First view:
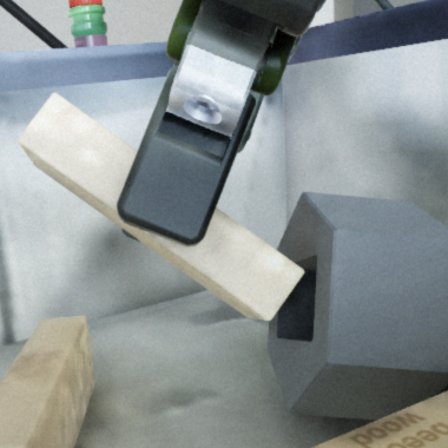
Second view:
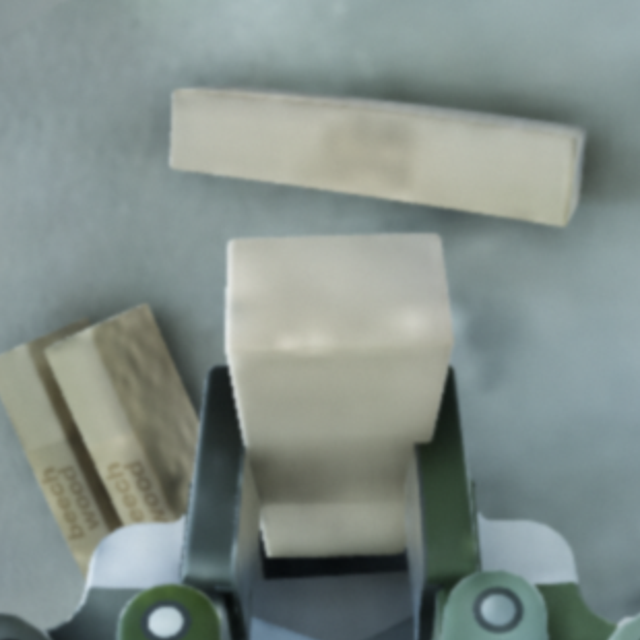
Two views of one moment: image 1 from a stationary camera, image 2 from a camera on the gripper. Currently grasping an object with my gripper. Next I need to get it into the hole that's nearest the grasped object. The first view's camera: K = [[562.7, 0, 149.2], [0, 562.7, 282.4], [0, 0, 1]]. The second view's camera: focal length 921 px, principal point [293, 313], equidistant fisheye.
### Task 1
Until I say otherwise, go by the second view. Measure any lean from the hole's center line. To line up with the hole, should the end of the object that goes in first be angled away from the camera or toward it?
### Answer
toward
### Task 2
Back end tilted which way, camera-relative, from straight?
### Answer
Toward the camera.
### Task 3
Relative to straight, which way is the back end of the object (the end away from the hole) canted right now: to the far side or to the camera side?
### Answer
Camera side
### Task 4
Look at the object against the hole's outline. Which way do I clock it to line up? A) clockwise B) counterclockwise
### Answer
B
